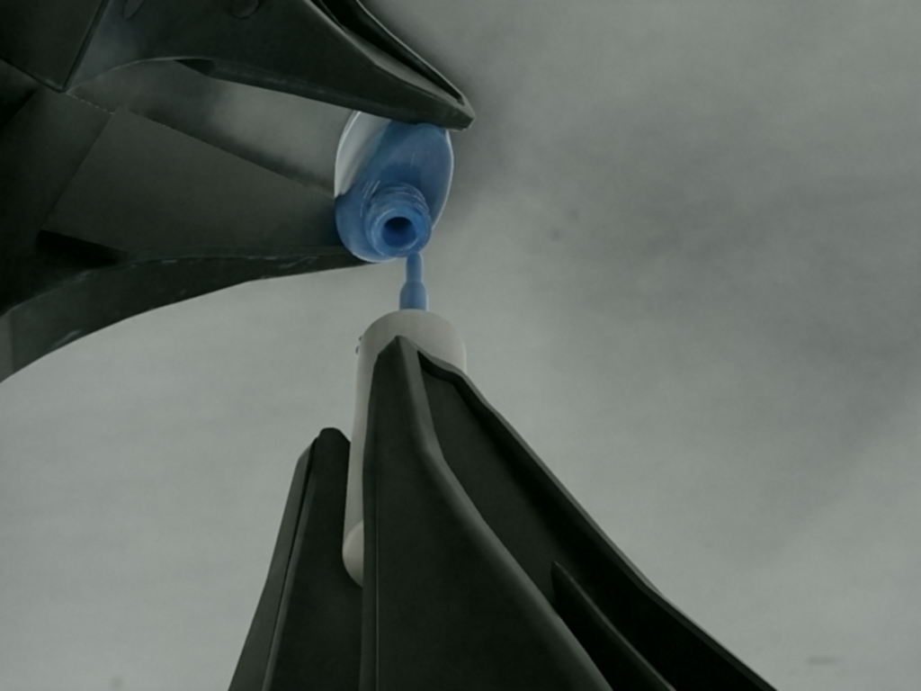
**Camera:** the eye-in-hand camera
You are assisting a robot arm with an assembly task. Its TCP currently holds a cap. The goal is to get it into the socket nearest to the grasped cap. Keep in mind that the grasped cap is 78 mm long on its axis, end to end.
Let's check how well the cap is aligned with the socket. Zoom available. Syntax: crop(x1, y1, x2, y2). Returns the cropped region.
crop(320, 180, 500, 360)
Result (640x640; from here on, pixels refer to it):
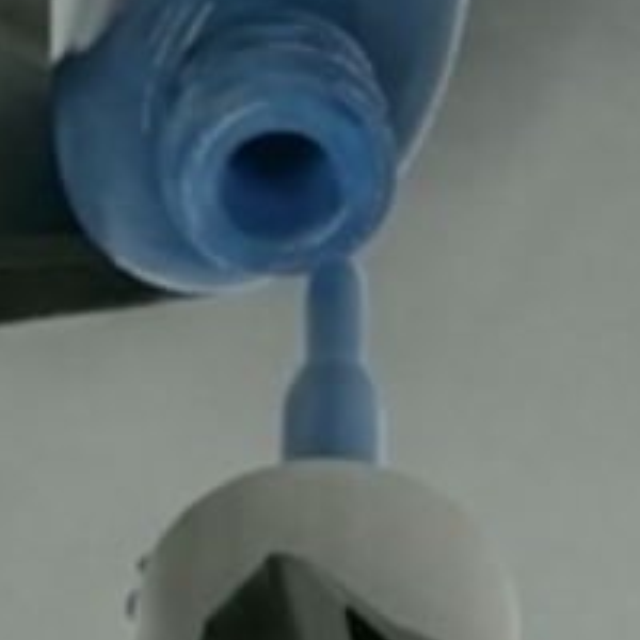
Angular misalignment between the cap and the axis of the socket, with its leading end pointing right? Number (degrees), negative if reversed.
+4
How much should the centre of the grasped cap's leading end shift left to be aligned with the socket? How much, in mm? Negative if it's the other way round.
+2.5
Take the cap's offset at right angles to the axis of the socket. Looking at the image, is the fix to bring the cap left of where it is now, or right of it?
The fix is to bring it left.
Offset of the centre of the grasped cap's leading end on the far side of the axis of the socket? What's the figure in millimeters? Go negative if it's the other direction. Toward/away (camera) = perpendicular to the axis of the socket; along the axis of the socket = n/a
+2.0
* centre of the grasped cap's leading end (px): (336, 265)
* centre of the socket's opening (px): (280, 187)
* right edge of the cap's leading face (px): (363, 263)
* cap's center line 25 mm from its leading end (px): (329, 512)
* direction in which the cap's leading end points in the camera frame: [-0.03, -0.53, 0.85]
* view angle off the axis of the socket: 25°
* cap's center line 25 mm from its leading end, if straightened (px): (365, 506)
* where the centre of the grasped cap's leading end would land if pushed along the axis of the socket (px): (330, 216)
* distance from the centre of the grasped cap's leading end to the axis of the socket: 3.2 mm
